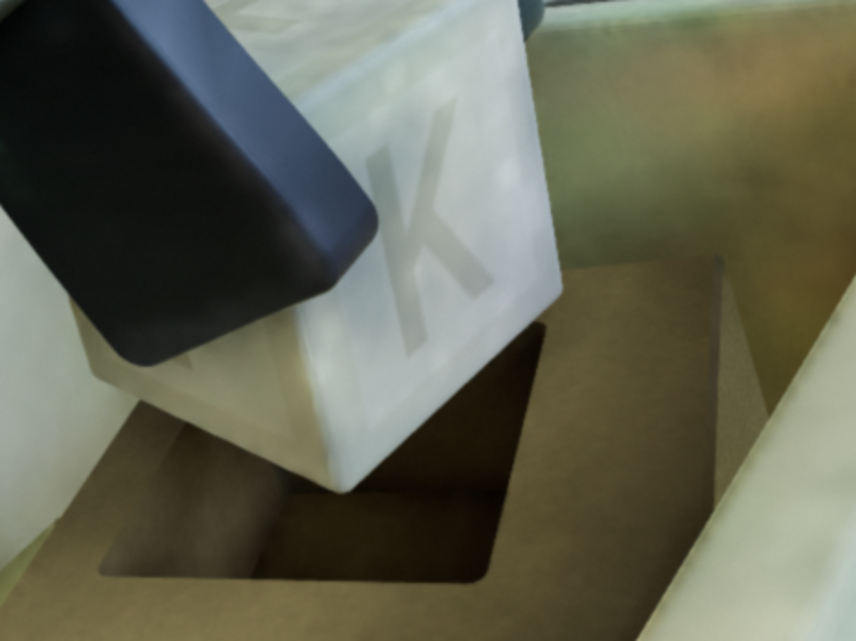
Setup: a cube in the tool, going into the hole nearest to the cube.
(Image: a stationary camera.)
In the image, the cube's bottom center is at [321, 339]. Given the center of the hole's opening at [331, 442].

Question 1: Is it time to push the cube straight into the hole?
Not yet. Tilt the cube's back end 6.4° left and 4.9° away from the camera, pivoting on its bottom. Turn it 24.0° counterclockwise, as seen from its back end. Shift the cube 2 mm left and 6 mm toward the camera. Then slide it straight in.

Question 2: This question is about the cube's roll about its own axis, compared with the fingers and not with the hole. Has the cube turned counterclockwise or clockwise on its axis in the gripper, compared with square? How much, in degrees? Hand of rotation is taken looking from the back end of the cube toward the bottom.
13.8° clockwise

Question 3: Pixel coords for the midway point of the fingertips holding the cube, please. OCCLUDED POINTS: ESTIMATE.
[361, 188]

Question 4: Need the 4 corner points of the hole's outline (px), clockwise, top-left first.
[230, 349], [548, 320], [484, 584], [92, 576]

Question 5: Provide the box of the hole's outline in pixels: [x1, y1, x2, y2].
[92, 320, 548, 584]

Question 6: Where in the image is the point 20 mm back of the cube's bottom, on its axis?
[273, 135]

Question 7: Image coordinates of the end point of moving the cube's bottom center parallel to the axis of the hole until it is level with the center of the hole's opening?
[344, 397]
